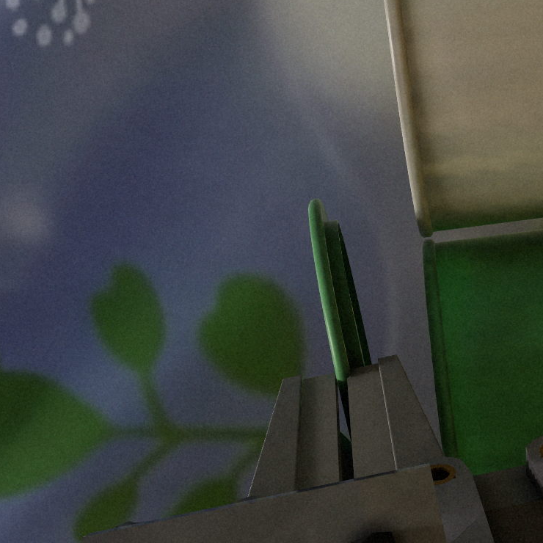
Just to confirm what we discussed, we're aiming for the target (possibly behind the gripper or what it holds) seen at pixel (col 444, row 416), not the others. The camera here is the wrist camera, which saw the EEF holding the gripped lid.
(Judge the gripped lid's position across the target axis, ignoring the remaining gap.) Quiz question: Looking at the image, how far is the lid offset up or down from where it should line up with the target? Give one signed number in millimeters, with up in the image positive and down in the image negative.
+20.3 mm
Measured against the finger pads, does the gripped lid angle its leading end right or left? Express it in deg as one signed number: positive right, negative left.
89.8
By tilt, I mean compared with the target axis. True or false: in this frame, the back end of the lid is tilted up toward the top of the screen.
False
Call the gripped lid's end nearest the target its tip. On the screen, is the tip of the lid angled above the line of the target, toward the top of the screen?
Yes
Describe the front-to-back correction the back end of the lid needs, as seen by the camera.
Leaning away from the camera
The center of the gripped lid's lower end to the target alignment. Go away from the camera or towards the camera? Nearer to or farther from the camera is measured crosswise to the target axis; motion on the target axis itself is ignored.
away
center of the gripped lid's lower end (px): [365, 351]
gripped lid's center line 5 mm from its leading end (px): [347, 355]
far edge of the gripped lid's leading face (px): [370, 357]
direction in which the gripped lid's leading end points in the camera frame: [0.98, -0.21, -0.04]
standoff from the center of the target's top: 18.8 mm
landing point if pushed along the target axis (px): [434, 344]
